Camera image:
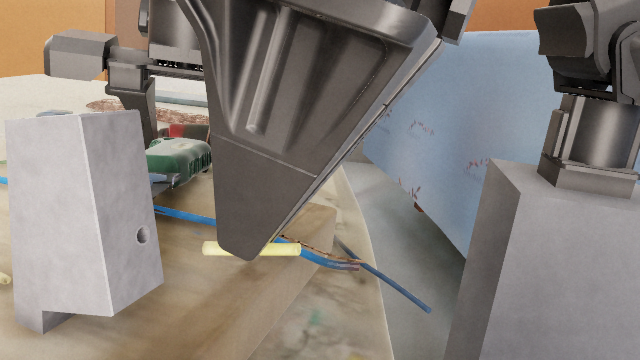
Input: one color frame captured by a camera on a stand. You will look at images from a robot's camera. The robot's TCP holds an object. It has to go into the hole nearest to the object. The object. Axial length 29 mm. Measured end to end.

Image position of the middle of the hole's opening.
x=142, y=235
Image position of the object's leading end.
x=205, y=248
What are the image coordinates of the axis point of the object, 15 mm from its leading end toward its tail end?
x=253, y=248
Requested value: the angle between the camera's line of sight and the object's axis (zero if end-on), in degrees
59 deg
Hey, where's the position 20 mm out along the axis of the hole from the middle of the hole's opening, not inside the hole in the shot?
x=204, y=236
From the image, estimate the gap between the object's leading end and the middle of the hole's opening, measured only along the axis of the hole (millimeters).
17.0 mm
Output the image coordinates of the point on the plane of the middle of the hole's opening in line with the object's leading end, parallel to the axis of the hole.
x=155, y=246
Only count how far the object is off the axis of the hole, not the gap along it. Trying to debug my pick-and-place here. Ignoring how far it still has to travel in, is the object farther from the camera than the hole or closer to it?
Farther
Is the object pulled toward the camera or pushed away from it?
pushed
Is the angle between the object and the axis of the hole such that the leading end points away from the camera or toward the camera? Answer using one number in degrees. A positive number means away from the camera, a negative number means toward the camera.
0
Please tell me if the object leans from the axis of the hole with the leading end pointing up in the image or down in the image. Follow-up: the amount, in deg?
Down, 1 deg
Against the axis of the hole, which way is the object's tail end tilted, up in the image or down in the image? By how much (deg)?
Up, 1 deg
